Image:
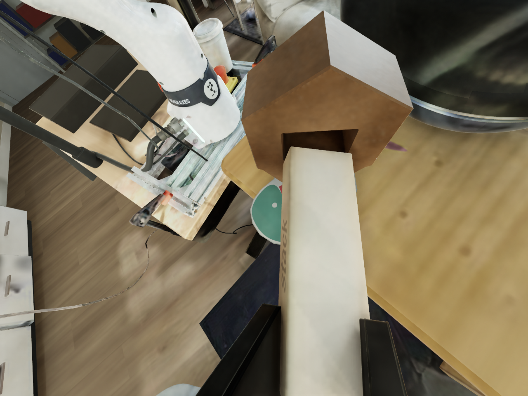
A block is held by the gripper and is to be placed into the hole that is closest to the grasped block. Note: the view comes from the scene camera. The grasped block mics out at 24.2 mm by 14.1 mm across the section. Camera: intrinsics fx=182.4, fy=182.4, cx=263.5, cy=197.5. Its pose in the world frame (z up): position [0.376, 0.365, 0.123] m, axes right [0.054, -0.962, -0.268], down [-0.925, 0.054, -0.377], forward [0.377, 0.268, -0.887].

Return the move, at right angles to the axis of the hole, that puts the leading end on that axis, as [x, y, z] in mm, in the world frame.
[0.0, -0.7, 0.3]
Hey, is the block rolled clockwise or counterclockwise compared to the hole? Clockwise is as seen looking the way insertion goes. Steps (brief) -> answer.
Across its leading end, its midline runs from (286, 155) to (343, 162)
Matched to the hole, that would run from (285, 159) to (345, 158)
So it's rolled about 14° clockwise
Answer: clockwise
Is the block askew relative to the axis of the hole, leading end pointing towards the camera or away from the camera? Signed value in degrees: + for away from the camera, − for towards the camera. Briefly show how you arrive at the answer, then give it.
If it were straight, the block would be seen about 56° from end-on
It's seen about 59° from end-on
Its tail end leans 59 - 56 = 3° away from the camera, so its leading end points towards the camera
Answer: -3
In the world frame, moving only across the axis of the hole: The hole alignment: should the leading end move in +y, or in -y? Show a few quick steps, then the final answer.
Move right ≈ 0.7 mm, along [0.00, -1.00, 0.02]
Move away from the camera ≈ -0.3 mm, along [0.00, -0.02, -1.00]
y: 0.7 × -1.0 + -0.3 × -0.02 = -0.7 mm
Answer: -y
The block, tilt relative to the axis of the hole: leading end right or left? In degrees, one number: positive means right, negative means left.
1
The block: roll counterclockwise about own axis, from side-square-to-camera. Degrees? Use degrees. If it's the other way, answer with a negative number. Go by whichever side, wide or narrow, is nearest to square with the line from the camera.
-22
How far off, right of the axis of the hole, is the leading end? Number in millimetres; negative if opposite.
-0.7
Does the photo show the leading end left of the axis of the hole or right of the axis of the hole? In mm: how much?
0.7 mm left
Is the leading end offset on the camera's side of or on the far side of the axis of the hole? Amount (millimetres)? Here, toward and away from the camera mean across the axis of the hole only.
0.3 mm to the far side
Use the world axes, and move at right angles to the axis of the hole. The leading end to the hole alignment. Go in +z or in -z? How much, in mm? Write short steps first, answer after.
Move right ≈ 0.7 mm, along [0.00, -1.00, 0.02]
Move away from the camera ≈ -0.3 mm, along [0.00, -0.02, -1.00]
z: 0.7 × 0.02 + -0.3 × -1.0 = 0.3 mm
Answer: 0.3 mm +z
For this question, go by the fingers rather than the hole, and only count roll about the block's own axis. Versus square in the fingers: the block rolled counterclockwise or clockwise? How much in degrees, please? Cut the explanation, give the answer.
33° clockwise
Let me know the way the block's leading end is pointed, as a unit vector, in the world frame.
[1.00, -0.02, 0.05]
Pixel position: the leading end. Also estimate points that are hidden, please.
(314, 158)
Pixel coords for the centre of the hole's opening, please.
(315, 146)
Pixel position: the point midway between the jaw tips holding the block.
(322, 343)
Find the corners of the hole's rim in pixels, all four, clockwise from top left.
(280, 133), (359, 128), (345, 158), (282, 160)
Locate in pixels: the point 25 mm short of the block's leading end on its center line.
(316, 218)
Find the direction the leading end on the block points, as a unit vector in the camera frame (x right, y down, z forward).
[0.06, -0.94, 0.33]
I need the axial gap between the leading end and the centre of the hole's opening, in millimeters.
5.8
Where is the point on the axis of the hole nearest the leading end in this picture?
(316, 158)
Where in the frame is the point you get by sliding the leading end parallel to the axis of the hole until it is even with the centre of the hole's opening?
(314, 147)
